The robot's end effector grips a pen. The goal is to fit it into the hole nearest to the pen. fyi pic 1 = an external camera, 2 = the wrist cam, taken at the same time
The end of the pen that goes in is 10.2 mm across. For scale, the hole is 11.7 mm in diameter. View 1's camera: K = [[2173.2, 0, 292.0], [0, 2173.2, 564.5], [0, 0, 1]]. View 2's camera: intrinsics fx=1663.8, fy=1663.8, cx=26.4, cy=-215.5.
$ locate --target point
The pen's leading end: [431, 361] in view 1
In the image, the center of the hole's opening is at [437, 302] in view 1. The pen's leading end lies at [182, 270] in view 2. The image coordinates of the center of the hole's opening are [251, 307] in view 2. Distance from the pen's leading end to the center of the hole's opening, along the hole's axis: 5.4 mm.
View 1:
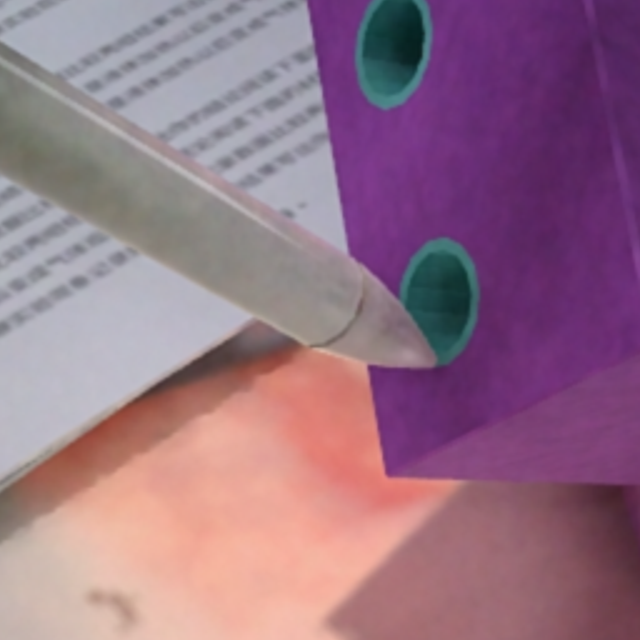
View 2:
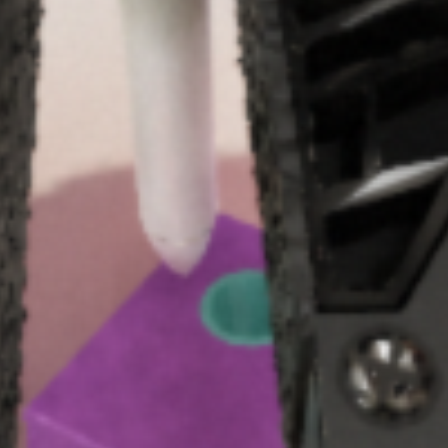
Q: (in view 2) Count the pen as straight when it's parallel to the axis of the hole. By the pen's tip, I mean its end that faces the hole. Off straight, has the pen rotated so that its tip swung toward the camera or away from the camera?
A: Away from the camera
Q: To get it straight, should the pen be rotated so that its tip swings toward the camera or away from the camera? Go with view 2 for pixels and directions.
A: Toward the camera
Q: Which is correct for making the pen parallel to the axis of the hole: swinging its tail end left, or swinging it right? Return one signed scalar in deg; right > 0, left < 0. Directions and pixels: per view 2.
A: -1.1
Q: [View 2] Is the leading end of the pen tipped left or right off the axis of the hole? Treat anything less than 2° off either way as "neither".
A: neither
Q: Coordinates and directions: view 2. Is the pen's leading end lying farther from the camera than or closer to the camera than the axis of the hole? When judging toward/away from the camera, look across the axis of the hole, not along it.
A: Farther
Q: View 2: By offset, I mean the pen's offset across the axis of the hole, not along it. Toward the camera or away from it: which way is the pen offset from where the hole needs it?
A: Away
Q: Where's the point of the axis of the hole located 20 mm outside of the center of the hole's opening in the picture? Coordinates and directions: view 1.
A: [289, 289]
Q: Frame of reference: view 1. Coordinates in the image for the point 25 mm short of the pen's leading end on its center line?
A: [280, 273]
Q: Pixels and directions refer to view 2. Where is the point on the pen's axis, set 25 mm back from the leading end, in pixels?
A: [175, 179]
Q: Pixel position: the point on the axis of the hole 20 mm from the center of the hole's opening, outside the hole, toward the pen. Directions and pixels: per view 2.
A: [243, 193]
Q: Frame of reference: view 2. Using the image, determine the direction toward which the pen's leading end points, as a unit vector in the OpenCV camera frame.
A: [0.10, 0.68, 0.73]
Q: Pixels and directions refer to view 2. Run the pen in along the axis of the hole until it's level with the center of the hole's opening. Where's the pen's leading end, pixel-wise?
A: [185, 300]
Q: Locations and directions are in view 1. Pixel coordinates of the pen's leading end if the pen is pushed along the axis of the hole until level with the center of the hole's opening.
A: [470, 364]
